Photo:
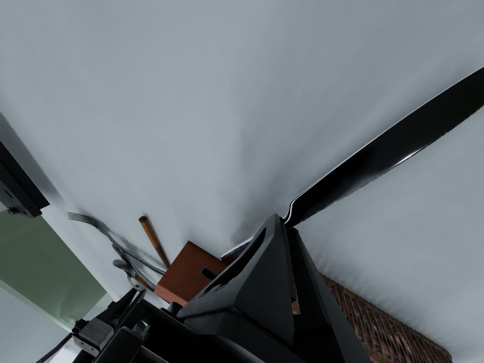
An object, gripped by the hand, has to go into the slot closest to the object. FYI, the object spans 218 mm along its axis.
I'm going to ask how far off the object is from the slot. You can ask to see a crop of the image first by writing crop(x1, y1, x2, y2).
crop(150, 190, 250, 290)
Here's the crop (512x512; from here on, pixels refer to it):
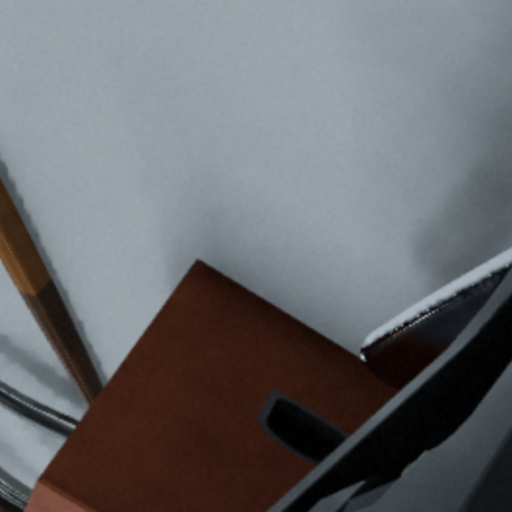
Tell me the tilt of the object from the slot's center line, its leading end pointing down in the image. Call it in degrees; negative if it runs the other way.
-5
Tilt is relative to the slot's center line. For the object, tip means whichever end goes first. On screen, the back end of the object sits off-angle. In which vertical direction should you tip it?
Up
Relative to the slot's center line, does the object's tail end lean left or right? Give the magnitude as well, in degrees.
Right, 5 degrees
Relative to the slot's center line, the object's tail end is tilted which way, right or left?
Right
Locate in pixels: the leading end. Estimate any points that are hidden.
(381, 373)
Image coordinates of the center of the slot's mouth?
(305, 433)
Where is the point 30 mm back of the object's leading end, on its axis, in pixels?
(448, 329)
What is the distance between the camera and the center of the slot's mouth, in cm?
23.5 cm
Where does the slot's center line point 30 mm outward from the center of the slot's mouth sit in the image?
(349, 384)
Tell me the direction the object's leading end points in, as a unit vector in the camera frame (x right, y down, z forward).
[-0.51, 0.60, 0.62]
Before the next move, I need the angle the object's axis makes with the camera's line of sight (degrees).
30 degrees
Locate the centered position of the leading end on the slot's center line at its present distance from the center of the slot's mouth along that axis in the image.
(359, 372)
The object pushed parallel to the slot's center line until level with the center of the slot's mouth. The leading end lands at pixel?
(325, 433)
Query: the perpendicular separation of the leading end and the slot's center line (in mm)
5.1 mm
